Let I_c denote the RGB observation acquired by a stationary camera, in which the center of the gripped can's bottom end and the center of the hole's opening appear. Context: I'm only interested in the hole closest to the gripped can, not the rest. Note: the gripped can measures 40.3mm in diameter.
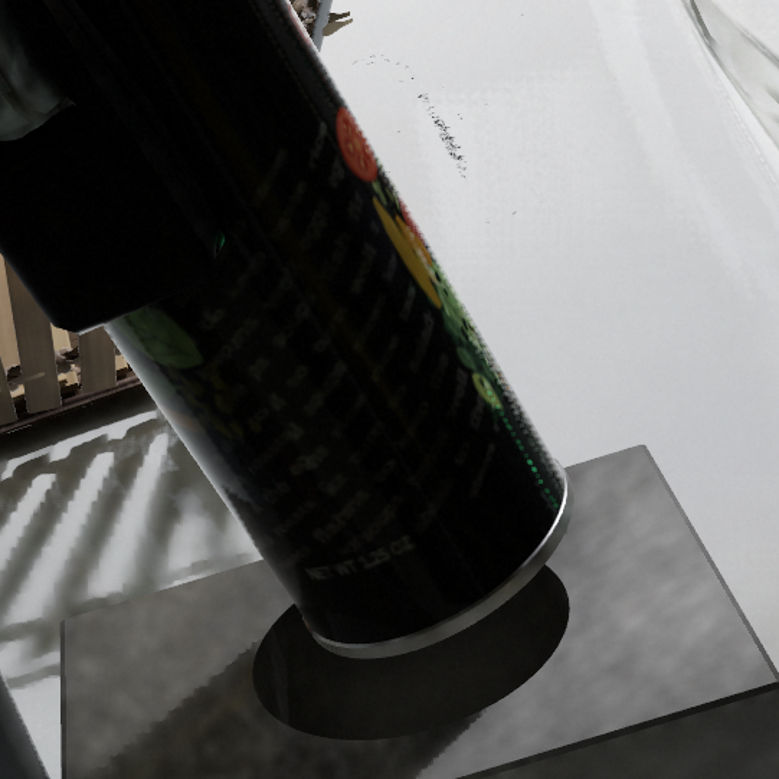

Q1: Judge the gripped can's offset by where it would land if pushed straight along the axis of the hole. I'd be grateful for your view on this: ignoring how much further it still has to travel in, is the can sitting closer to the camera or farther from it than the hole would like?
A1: farther

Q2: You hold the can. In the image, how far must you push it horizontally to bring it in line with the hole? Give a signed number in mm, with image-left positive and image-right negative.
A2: +7 mm

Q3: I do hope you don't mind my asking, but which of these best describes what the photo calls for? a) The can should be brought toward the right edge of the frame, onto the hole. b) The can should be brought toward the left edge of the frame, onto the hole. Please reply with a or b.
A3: b

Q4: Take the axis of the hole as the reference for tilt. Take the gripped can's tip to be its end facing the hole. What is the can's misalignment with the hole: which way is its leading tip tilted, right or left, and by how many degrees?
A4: Right, 14 degrees

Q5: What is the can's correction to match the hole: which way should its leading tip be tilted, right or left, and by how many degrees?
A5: Left, 14 degrees

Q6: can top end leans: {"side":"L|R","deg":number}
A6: {"side":"L","deg":14}
